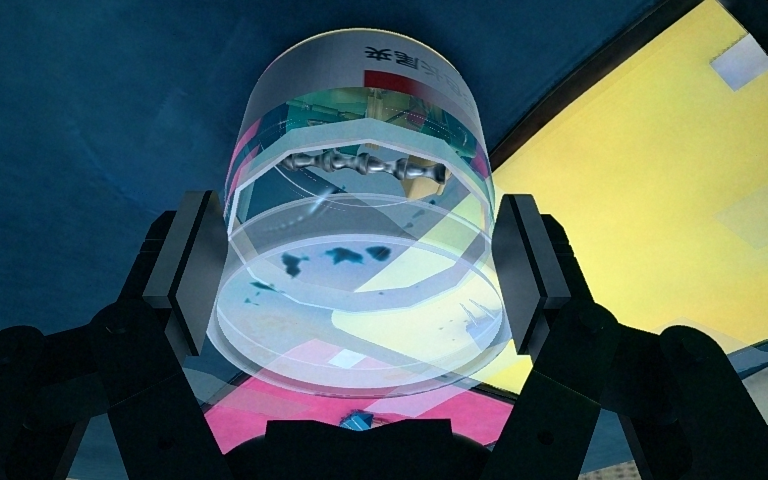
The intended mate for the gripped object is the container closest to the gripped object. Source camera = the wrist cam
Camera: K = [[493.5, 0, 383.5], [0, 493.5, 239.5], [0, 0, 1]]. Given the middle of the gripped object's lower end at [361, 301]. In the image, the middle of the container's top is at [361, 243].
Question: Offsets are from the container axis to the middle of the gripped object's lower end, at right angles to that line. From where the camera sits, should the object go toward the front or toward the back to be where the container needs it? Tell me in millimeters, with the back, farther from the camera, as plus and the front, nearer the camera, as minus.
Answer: -6.9 mm
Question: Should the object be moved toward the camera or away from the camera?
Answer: toward the camera
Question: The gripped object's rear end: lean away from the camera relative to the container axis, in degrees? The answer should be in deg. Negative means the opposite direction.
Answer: -1.0
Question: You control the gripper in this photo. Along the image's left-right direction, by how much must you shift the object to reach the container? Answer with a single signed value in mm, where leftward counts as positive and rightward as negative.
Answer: +0.6 mm
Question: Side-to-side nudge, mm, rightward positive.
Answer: -0.6 mm
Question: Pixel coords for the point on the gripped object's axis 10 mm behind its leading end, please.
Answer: [361, 325]
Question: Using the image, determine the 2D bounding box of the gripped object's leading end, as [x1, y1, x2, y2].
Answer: [208, 192, 511, 369]
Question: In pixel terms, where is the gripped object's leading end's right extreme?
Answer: [507, 303]
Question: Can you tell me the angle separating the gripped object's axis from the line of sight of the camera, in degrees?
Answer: 55.6°
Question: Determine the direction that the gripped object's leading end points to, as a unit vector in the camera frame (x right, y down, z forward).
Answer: [-0.01, -0.75, 0.66]
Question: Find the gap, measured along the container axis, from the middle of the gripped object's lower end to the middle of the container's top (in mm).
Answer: 20.2 mm
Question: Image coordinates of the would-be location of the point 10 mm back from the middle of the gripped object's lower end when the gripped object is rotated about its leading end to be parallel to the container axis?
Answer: [361, 326]
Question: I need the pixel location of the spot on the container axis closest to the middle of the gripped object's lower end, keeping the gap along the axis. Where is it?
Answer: [360, 289]
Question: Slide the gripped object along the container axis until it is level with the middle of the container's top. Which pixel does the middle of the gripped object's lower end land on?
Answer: [362, 255]
